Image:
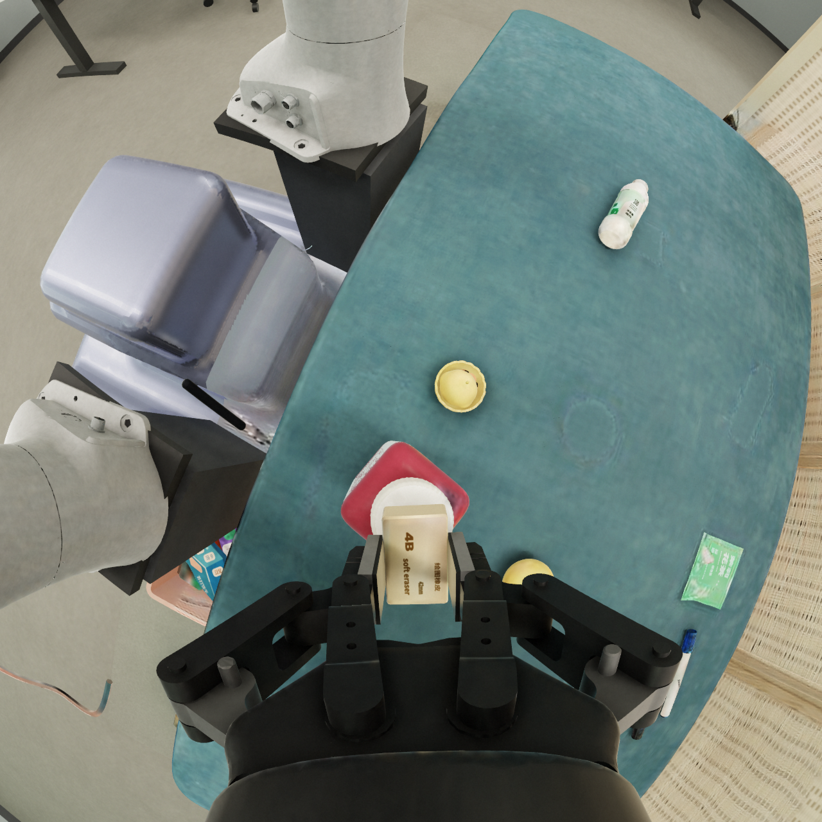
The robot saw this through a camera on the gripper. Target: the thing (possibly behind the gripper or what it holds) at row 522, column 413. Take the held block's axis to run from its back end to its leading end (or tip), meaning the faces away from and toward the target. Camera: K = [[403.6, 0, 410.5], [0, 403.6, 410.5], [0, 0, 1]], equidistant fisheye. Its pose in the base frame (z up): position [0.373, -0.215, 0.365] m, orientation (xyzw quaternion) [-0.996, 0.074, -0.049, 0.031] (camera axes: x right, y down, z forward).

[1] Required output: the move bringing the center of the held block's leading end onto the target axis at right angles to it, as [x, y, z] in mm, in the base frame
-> [1.6, 10.2, 0.0]
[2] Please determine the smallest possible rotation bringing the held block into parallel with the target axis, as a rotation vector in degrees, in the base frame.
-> [-10, 7, 0]
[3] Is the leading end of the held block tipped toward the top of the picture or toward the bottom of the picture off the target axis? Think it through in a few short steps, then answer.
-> Leading end at (415, 550)
10 mm back along its center line: (415, 560)
If it were straight, that would be at (418, 556)
The difference has a component of 4.2 px toward the bottom of the picture
At about 2.22 px/mm, that's 4.2 / 2.22 = 1.9 mm
Its back end leans asin(1.9 / 10) = 11° that way, so its leading end points toward the top of the picture
So: Up
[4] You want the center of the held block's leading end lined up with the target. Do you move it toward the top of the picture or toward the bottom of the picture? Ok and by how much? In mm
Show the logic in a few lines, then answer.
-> Leading end at (415, 550), target at (413, 522)
Gap along the axis ≈ 11.0 mm
Pushed straight on, it lands at (413, 543)
Its miss has a component of 21.0 px toward the bottom of the picture
Scale that way ≈ 2.04 px/mm
Offset = 21.0 / 2.04 = 10.3 mm
So: Up, 10.3 mm
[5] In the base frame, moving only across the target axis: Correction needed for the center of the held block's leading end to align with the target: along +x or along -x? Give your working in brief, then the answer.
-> Move right ≈ 0.0 mm, along [0.99, -0.15, 0.00]
Move toward the bottom of the picture ≈ -10.3 mm, along [-0.15, -0.99, 0.00]
x: 0.0 × 0.99 + -10.3 × -0.15 = 1.5 mm
So: +x
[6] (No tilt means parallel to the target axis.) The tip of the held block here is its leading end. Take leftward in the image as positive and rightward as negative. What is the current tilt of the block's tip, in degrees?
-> -5°
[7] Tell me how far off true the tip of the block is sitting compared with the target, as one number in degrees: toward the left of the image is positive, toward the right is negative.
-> -5°
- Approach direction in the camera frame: [-0.09, 0.07, 0.99]
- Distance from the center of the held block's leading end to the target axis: 10.3 mm
